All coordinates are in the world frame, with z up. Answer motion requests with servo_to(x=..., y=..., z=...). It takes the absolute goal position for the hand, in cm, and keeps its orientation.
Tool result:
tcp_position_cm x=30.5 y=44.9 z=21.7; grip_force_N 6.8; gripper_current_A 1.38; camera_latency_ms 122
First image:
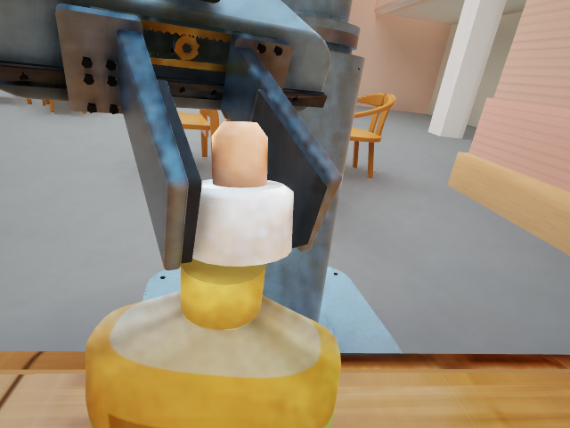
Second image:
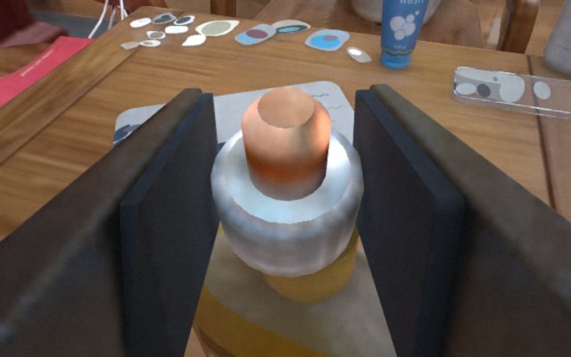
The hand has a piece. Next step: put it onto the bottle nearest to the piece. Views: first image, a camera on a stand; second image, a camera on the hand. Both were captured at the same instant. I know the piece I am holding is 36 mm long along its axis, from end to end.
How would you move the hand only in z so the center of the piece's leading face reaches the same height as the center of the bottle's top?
servo_to(x=30.5, y=44.9, z=21.3)
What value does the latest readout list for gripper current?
1.38 A
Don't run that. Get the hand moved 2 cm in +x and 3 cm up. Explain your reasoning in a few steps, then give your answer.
Now at x=30.5 y=44.9 z=21.7
Move by x=2.0 y=0.0 z=3.0
x: 30.5 + 2.0 = 32.5
y: 44.9 + 0.0 = 44.9
z: 21.7 + 3.0 = 24.7
Final answer: servo_to(x=32.5, y=44.9, z=24.7)
